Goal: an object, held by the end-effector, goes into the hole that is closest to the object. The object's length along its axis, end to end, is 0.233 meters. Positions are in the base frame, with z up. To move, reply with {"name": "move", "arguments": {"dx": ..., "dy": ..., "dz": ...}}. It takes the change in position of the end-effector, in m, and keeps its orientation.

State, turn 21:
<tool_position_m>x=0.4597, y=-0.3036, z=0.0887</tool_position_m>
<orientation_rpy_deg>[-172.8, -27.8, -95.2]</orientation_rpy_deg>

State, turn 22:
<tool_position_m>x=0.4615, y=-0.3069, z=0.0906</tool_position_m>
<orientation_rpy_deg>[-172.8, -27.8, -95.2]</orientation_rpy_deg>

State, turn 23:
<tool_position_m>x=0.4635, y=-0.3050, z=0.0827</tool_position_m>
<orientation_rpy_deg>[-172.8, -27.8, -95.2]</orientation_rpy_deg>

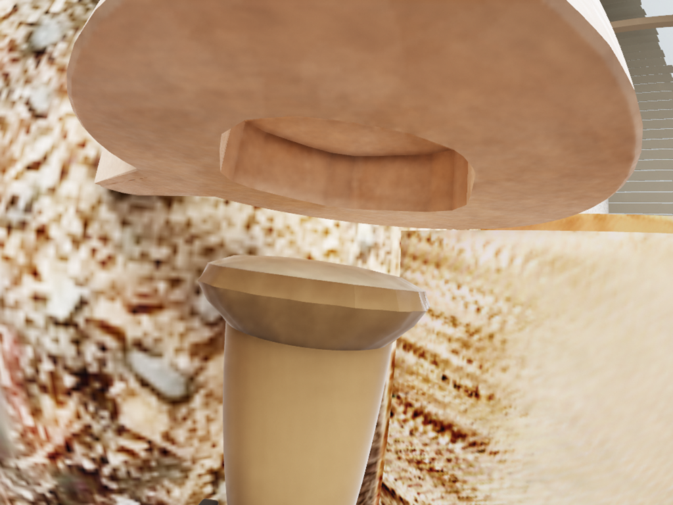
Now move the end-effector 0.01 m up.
{"name": "move", "arguments": {"dx": 0.0000, "dy": 0.0000, "dz": 0.0100}}
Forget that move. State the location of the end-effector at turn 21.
x=0.4597, y=-0.3036, z=0.0887
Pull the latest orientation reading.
[-172.8, -27.8, -95.2]
